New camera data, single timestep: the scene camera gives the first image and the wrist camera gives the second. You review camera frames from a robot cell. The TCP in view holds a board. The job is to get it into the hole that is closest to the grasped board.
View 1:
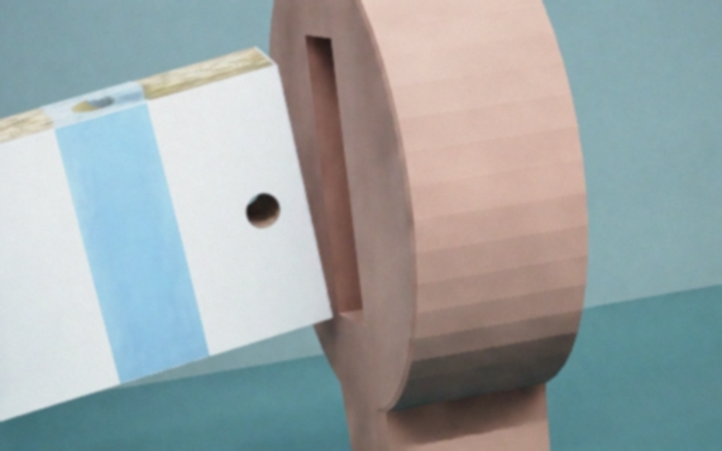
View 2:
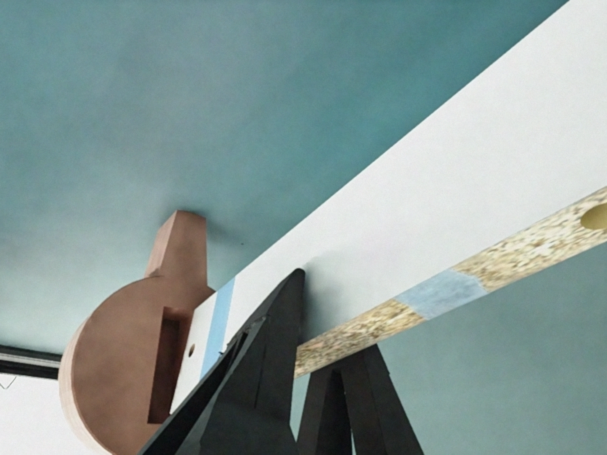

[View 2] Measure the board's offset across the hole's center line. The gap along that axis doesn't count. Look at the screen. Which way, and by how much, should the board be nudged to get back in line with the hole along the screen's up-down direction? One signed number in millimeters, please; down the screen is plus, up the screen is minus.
-3.7 mm
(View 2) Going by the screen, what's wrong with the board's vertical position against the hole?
It's low
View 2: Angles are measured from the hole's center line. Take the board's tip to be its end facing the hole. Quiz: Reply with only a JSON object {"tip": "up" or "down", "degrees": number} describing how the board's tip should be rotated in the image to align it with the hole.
{"tip": "up", "degrees": 6}
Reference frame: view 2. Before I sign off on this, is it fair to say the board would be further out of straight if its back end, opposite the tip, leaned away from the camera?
Yes
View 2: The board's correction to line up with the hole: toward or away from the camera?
Toward
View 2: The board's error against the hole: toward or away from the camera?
Away
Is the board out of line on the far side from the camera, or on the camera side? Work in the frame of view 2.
On the far side from the camera, 9.6 mm.
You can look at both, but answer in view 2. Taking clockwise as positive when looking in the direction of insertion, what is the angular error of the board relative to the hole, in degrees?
10°
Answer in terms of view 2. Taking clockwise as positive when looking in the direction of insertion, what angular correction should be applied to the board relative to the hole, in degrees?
-10°
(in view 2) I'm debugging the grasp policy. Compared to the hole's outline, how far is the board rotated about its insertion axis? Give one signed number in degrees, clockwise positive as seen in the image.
10°
